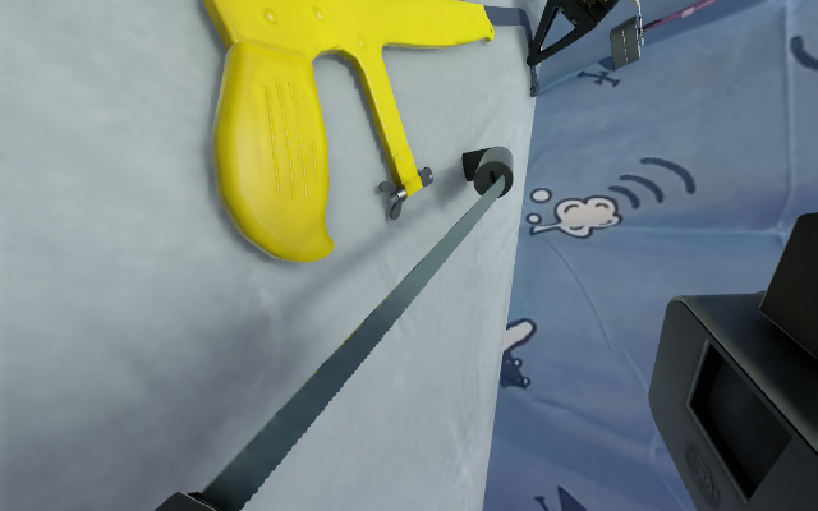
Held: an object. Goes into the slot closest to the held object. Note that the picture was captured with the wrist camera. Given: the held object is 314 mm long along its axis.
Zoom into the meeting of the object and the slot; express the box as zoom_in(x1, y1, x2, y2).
zoom_in(460, 120, 590, 250)
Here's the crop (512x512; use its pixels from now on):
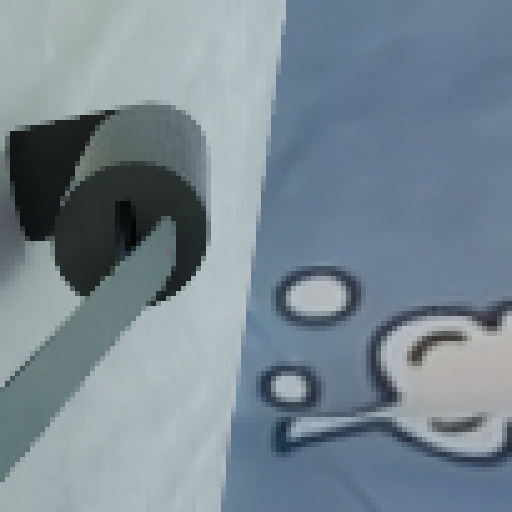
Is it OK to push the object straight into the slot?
Not yet. Tilt the object's back end 14° right and 4° towards the camera, pivoting on its leading end. Shift the object 7.9 mm left and 1.9 mm away from the camera. Then slide it straight in.
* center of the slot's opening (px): [128, 239]
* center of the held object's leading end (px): [174, 240]
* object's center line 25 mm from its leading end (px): [129, 291]
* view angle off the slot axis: 17°
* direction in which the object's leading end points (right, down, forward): [0.54, -0.53, 0.66]
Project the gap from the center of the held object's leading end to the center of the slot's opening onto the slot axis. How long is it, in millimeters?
Can't tell exactly from this far: probably 0 to 11 mm. A closer look would help.
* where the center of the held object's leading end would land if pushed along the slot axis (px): [174, 232]
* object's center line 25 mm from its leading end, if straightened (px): [169, 286]
